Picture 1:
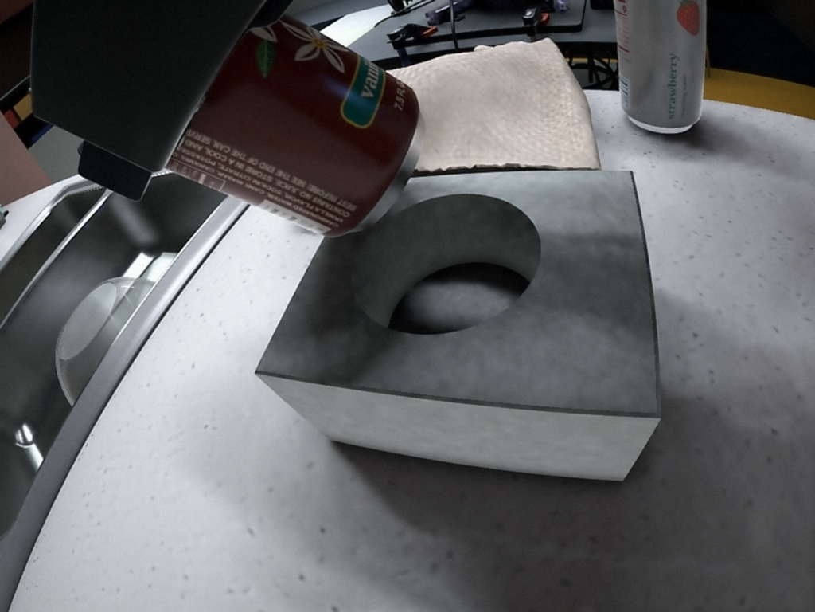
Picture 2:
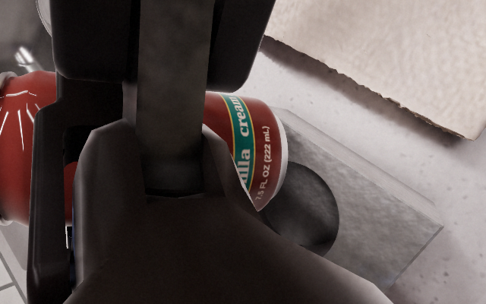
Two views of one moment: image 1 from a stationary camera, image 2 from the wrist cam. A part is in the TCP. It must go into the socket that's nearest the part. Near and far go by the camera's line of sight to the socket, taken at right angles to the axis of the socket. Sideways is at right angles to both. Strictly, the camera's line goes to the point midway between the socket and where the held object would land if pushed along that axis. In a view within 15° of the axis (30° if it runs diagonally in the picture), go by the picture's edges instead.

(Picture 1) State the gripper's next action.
Tilt the part's rear end 36° to the right, pivoting on its leading end. Shift the part 8.8 mm to the right and 32.6 mm nearer to the camera. Then push it straight in.
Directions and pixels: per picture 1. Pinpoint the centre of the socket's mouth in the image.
(442, 253)
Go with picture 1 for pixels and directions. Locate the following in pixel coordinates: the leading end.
(382, 170)
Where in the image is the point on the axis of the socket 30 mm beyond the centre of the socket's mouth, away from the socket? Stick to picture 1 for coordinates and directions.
(415, 172)
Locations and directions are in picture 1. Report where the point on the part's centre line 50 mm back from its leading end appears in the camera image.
(249, 101)
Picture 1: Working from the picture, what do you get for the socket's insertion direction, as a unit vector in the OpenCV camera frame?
[0.29, 0.61, 0.74]
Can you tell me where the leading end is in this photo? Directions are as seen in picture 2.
(262, 155)
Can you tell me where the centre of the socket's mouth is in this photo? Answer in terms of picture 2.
(284, 213)
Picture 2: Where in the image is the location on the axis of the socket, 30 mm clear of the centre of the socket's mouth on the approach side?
(261, 229)
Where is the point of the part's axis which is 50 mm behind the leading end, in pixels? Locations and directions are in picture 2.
(163, 152)
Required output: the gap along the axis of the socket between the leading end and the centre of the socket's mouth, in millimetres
15.8 mm
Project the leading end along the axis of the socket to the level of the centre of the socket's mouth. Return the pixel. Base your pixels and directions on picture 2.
(274, 153)
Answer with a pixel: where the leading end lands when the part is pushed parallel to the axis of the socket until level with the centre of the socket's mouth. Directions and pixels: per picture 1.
(396, 205)
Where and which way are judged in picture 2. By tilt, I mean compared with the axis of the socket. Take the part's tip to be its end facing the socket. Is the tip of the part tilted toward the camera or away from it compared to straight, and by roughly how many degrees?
Toward the camera, 32°
